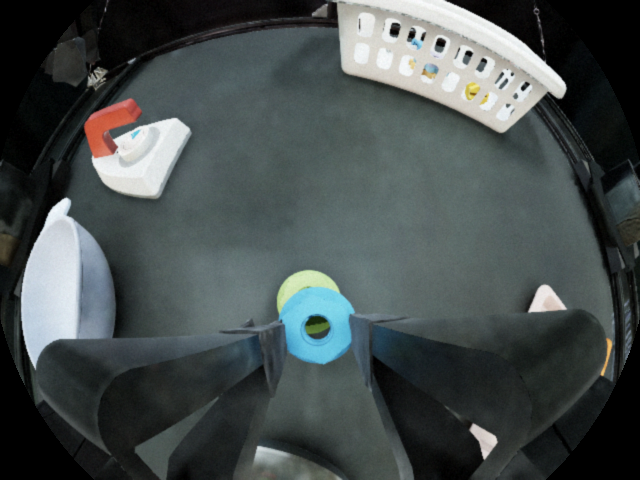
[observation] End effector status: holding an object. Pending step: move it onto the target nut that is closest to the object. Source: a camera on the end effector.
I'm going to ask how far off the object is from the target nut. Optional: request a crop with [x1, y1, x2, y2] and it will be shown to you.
[230, 230, 390, 390]
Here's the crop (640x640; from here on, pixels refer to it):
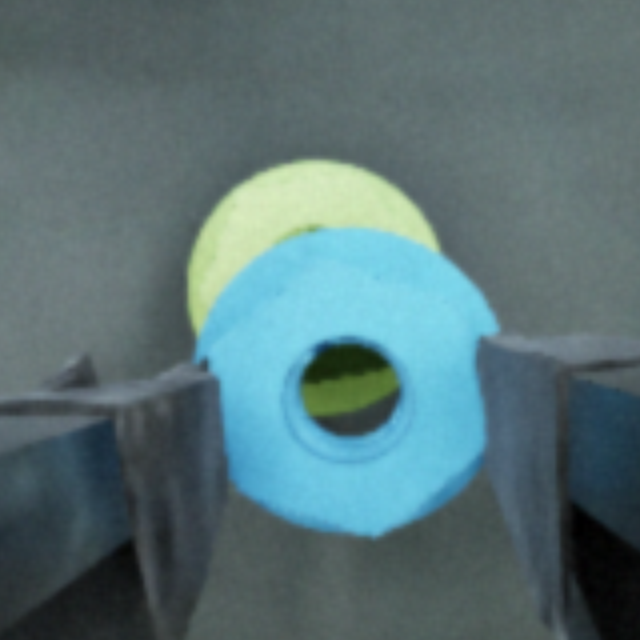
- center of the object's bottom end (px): (350, 382)
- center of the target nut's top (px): (315, 277)
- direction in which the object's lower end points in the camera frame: [0.01, 0.23, 0.97]

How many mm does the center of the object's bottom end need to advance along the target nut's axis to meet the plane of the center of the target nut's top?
Can't tell exactly when looking along the axis: about 5 to 17 mm. A side view would help.
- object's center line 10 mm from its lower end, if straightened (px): (352, 383)
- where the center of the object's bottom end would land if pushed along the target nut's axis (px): (349, 381)

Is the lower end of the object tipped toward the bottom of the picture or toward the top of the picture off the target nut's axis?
up

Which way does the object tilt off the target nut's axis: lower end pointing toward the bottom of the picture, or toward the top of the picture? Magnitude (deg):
8° up

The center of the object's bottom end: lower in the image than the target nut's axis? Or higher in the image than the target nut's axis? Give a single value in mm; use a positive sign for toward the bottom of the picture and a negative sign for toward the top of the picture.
12.4
